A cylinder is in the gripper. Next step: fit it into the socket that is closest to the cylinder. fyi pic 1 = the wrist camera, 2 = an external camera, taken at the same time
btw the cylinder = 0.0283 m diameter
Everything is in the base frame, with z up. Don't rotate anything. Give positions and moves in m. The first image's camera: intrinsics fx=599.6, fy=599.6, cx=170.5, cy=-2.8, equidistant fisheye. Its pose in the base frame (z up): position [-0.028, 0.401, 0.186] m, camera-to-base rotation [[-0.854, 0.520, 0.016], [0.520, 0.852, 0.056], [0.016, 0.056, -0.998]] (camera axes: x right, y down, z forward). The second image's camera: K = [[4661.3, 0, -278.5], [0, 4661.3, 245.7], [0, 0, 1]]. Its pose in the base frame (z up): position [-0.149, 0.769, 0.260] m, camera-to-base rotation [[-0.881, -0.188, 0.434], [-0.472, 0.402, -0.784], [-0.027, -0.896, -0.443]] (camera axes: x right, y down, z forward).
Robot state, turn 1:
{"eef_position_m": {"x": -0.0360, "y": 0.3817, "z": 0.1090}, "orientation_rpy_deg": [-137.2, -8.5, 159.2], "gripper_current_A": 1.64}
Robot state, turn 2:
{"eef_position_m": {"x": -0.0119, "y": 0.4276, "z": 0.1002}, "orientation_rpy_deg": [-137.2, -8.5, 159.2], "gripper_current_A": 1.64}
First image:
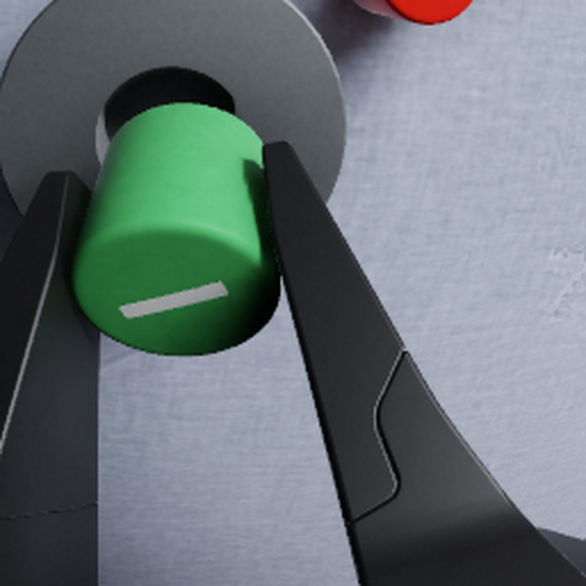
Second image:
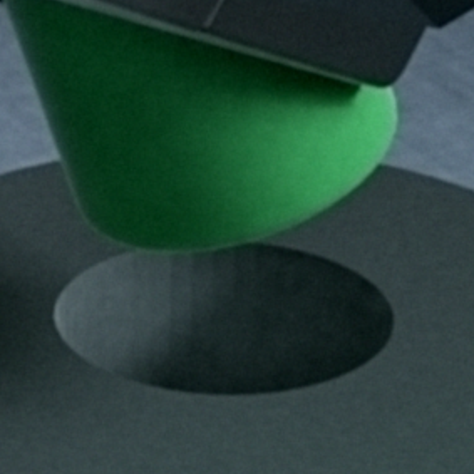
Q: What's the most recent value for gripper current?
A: 1.64 A
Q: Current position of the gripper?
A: {"x": -0.0119, "y": 0.4276, "z": 0.1002}
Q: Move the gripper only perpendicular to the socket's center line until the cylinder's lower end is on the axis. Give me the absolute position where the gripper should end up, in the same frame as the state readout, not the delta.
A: {"x": -0.0101, "y": 0.4257, "z": 0.1002}
